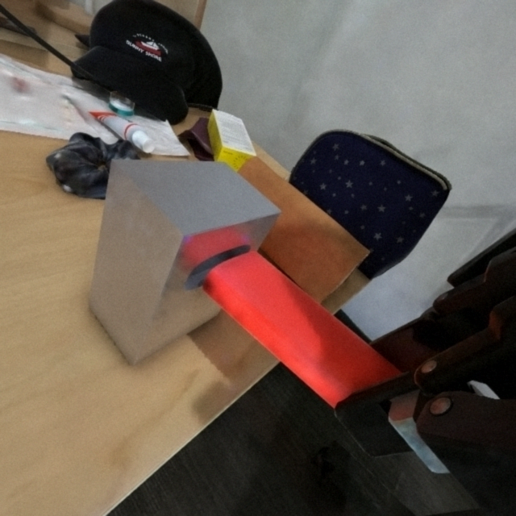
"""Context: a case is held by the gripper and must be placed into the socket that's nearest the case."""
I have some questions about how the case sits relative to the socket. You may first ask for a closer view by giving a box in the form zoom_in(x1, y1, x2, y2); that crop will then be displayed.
zoom_in(130, 140, 440, 450)
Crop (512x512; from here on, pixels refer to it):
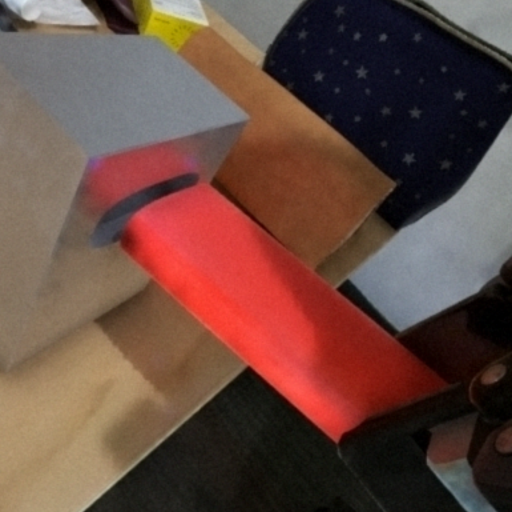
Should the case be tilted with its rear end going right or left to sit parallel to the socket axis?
left
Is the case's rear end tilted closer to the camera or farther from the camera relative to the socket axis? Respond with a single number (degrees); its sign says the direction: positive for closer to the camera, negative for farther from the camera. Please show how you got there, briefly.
If it were straight, the case would be seen about 72° from end-on
It's seen about 66° from end-on
Its rear end leans 72 - 66 = 6° closer to the camera, so its leading end points farther from the camera
Answer: 6
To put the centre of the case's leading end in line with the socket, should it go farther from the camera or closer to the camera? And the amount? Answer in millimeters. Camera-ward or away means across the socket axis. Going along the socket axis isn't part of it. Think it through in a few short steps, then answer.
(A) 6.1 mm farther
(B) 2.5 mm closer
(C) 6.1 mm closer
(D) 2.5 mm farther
Leading end at [169, 214], socket at [150, 207]
Gap along the axis ≈ 4.2 mm
Pushed straight in, it lands at [161, 206]
Its miss has a component of 6.5 px farther from the camera
Scale that way ≈ 1.06 px/mm
Offset = 6.5 / 1.06 = 6.1 mm
Answer: C
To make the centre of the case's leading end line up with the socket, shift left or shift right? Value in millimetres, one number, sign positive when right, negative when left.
-3.0
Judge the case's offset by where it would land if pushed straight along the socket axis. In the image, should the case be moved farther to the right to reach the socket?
No
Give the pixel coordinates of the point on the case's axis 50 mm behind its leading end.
[288, 316]
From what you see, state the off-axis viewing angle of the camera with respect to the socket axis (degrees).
69°
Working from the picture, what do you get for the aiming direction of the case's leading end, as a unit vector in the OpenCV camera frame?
[-0.73, -0.58, 0.36]
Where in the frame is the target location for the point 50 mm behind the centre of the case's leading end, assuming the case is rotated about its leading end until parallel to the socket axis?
[279, 327]
